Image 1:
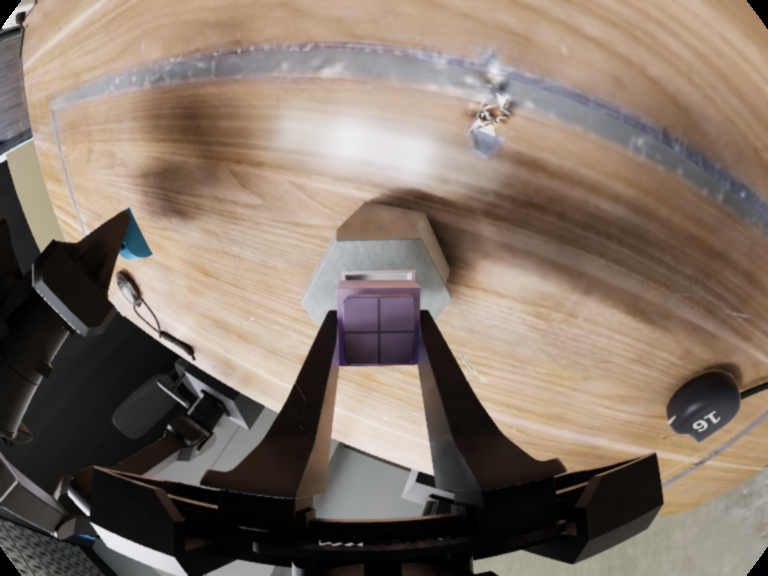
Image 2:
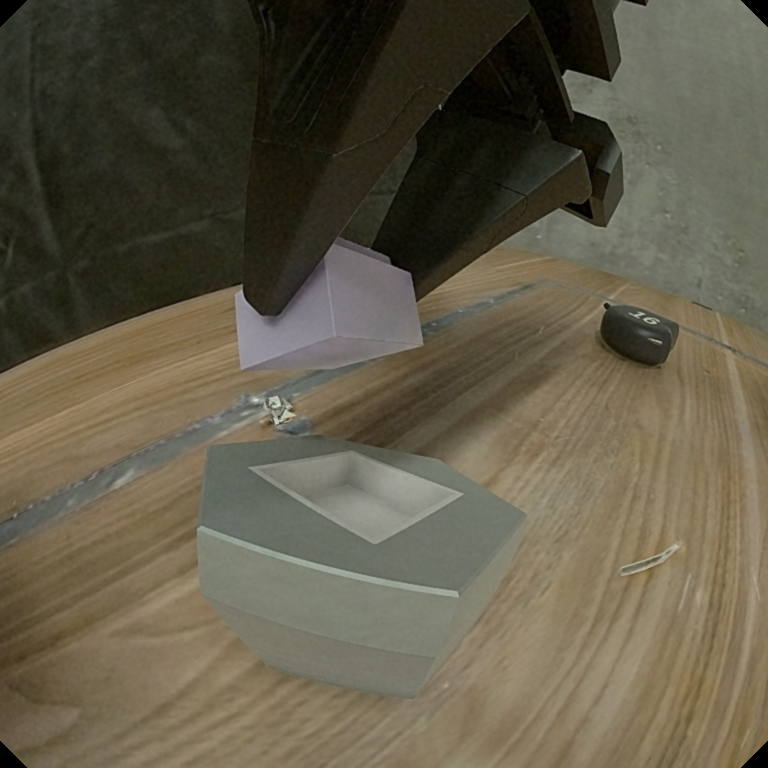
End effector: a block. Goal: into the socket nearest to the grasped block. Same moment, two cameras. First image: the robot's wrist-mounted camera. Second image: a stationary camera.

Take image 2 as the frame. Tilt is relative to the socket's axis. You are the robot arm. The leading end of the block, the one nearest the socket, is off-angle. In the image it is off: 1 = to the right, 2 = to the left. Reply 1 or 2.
1
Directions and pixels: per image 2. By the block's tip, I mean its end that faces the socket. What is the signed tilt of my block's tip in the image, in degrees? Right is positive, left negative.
18.3°
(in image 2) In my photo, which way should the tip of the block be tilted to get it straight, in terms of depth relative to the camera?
Away from the camera
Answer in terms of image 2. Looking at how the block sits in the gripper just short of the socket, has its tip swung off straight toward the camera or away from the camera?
Its tip has swung 10.8° toward the camera.
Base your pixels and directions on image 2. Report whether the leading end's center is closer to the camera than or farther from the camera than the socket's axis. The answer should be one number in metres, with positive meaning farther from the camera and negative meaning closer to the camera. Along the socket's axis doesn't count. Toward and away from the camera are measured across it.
0.005
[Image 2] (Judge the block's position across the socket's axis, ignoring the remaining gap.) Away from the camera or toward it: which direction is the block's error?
Away from the camera.
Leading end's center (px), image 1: x=377, y=315
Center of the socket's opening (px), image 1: x=378, y=301
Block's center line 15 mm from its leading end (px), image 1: x=378, y=325
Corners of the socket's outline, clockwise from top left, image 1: x=345, y=274, x=411, y=272, x=407, y=325, x=347, y=328
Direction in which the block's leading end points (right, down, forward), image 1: [-0.05, -0.18, 0.98]
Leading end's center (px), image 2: x=333, y=357
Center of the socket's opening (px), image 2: x=360, y=484
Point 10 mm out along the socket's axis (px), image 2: x=367, y=444
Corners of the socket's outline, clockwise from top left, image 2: x=258, y=469, x=352, y=452, x=455, y=493, x=373, y=536
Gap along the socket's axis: 0.028 m
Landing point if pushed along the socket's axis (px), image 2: x=315, y=469
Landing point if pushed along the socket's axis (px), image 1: x=371, y=283
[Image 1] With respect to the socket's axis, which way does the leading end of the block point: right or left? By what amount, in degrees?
0.4° right
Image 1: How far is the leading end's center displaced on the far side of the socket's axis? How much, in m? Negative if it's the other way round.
-0.012
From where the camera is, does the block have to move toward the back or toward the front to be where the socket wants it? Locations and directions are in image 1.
back
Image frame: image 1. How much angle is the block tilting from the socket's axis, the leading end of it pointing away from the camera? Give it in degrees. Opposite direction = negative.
21.1
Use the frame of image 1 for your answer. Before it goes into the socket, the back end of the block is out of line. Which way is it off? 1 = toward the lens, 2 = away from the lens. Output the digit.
1
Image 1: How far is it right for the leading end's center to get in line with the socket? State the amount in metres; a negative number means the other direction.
0.002
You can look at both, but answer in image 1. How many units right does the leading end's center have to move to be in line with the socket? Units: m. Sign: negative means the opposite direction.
0.002
